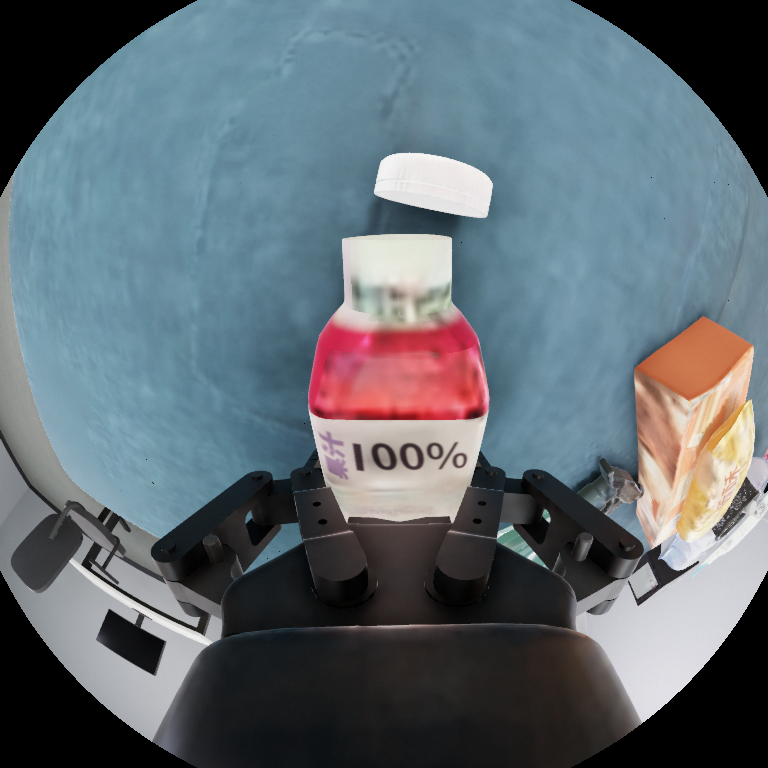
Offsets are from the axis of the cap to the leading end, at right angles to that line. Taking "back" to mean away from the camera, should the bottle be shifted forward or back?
back

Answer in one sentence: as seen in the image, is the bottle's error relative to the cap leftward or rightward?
Its error is leftward.

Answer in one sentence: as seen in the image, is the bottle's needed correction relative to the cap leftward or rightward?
Its needed correction is rightward.

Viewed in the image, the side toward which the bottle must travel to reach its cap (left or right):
Right

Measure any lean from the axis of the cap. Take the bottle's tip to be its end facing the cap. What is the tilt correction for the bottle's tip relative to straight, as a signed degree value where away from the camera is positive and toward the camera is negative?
+4°

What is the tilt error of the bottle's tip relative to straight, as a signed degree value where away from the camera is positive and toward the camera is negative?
-4°

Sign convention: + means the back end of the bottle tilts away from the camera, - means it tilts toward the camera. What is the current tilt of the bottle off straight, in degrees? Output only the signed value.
+4

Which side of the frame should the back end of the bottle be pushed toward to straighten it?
Left

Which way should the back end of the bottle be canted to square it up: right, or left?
It should be canted left.

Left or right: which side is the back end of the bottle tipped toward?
Right
